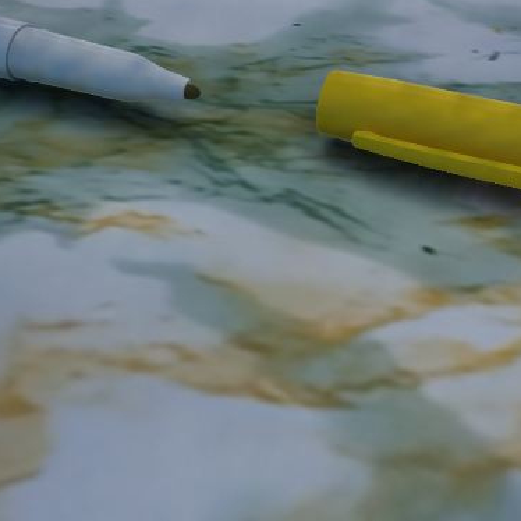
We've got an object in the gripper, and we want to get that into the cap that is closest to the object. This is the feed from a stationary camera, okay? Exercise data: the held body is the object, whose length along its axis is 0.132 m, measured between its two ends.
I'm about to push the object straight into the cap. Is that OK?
Not yet. Move the object 3 mm toward the top of the picture and 5 mm further from the camera. Then guide it straight in.

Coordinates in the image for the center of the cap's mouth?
[326, 101]

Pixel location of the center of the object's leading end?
[200, 94]

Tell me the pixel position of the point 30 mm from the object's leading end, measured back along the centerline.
[37, 55]

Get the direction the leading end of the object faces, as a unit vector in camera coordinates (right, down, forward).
[0.96, 0.20, -0.21]

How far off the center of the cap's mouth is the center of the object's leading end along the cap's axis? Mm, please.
20 mm

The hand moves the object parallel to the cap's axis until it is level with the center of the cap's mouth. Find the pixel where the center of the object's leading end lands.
[314, 120]

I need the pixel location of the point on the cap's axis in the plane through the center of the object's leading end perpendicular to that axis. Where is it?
[215, 76]
